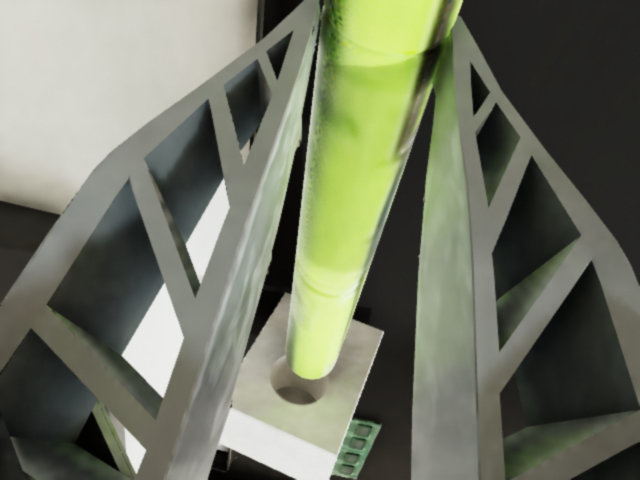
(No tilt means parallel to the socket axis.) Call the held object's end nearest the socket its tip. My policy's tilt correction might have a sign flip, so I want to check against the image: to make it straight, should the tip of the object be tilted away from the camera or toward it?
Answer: The tip should be tilted toward the camera.
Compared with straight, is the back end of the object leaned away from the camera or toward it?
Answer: Toward the camera
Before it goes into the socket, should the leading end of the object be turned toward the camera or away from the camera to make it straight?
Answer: toward
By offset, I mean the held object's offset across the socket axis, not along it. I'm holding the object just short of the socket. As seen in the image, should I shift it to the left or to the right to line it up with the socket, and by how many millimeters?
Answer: To the left, 2.5 mm
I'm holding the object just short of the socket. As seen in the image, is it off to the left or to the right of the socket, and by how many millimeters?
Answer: To the right, 2.5 mm
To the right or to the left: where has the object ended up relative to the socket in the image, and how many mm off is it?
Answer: To the right, 2.5 mm
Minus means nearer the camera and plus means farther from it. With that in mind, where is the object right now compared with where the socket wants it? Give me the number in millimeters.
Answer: +6.4 mm
